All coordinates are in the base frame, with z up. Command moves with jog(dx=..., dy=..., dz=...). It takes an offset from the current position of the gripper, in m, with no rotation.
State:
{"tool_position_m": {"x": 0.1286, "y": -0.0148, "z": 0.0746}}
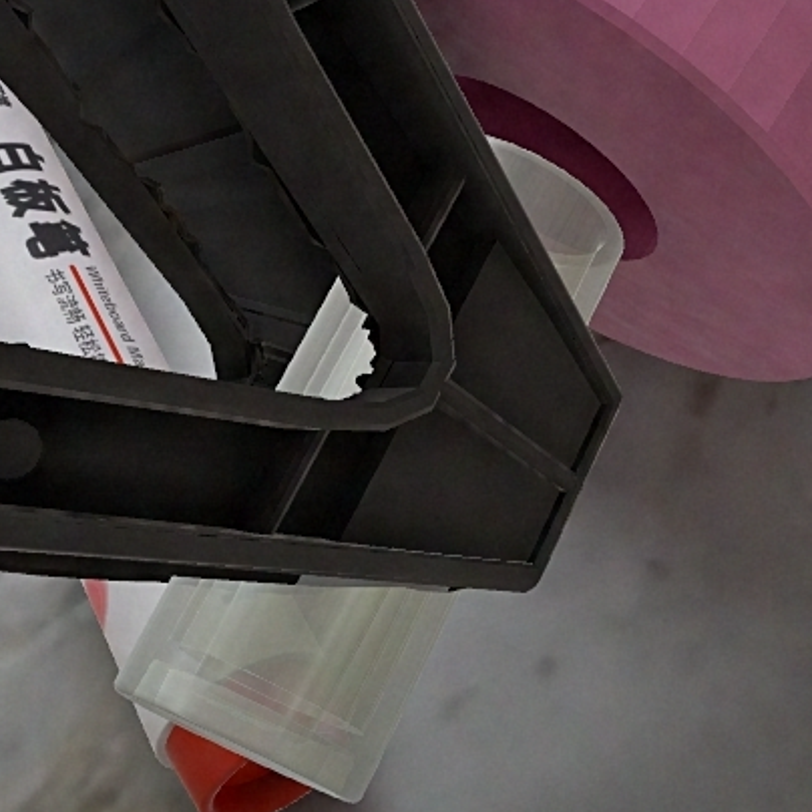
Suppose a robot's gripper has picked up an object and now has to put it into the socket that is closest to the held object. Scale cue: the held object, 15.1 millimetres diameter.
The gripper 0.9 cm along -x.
jog(dx=-0.0090, dy=0.0000, dz=0.0000)
